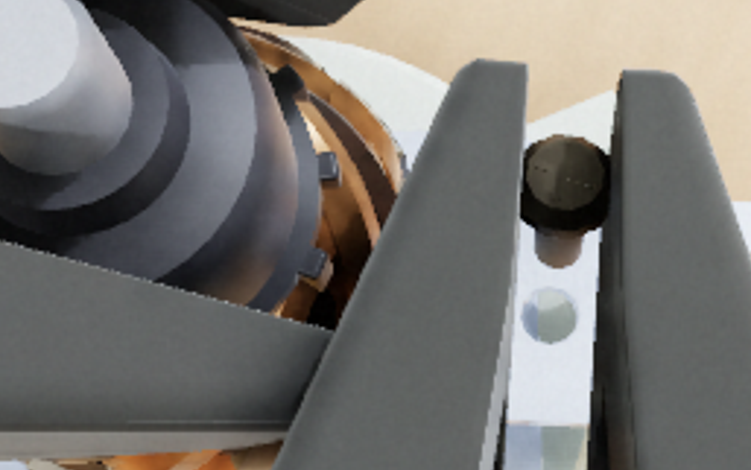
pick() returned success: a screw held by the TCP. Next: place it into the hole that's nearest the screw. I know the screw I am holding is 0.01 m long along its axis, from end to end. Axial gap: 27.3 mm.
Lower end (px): (557, 249)
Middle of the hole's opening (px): (549, 315)
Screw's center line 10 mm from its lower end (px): (565, 173)
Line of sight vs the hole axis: 11 degrees
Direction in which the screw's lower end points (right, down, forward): [-0.08, 0.43, 0.90]
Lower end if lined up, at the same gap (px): (567, 222)
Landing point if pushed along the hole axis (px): (541, 337)

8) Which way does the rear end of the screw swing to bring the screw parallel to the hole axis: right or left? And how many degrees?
0 degrees

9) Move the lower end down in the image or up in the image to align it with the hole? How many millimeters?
1.6 mm up

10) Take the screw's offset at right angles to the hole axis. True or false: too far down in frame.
True

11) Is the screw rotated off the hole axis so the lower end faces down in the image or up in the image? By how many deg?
9 degrees down
